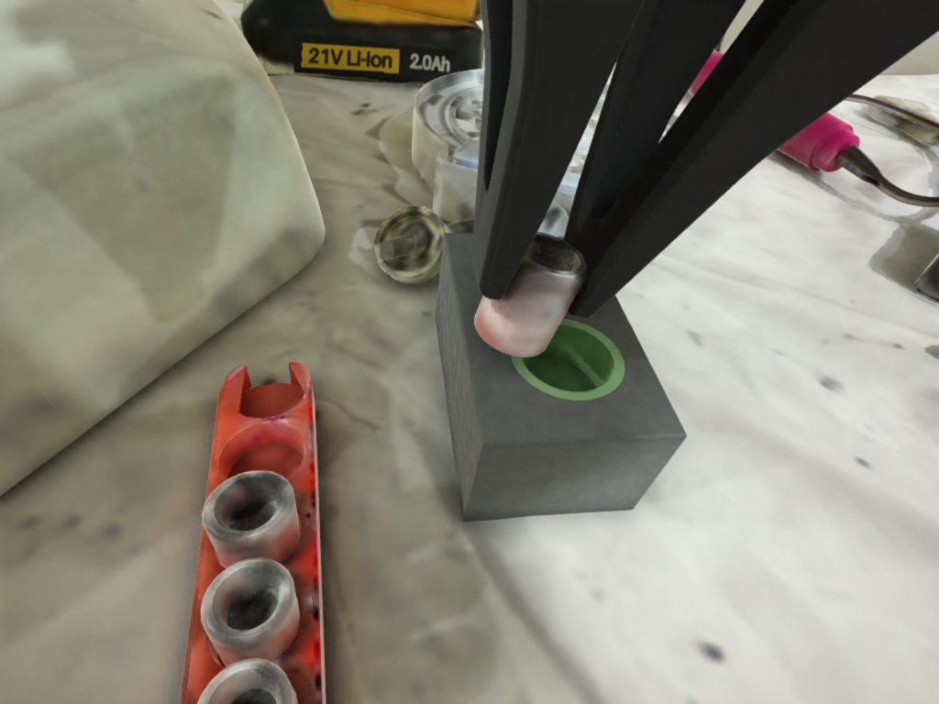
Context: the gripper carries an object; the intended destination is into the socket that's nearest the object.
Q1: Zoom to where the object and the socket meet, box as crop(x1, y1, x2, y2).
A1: crop(330, 130, 680, 480)
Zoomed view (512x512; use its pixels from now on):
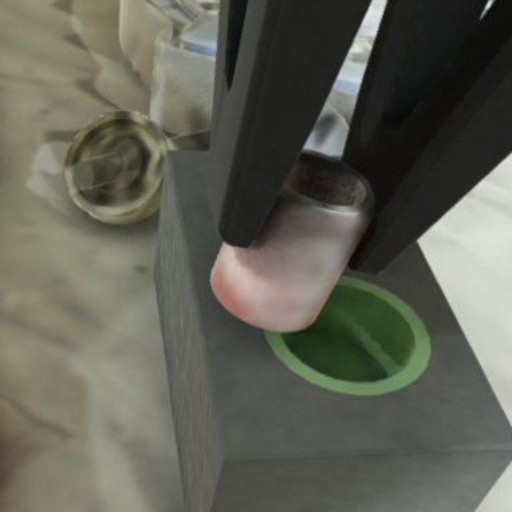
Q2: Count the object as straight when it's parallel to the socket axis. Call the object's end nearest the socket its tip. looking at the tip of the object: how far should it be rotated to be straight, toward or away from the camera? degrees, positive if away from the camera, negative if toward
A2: +7°
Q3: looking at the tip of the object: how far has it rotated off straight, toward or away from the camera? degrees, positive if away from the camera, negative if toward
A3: -7°
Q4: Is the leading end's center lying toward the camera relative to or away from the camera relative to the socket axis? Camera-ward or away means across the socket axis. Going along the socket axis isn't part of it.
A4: Toward
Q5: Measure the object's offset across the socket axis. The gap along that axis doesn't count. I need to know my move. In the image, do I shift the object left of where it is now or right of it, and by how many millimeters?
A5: Right of it, 11 mm
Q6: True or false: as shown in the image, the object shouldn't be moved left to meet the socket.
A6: True
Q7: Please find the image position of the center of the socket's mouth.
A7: [346, 330]
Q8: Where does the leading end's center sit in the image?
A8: [264, 292]
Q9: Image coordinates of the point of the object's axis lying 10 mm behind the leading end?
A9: [295, 227]
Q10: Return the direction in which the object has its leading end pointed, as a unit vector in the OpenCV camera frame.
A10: [-0.29, 0.72, 0.63]
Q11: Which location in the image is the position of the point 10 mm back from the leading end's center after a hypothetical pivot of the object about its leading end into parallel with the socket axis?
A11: [281, 228]
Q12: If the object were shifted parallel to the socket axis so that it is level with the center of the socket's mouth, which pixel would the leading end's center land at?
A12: [255, 330]
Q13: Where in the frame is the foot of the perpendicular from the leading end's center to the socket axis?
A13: [360, 293]
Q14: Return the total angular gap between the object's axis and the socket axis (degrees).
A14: 10
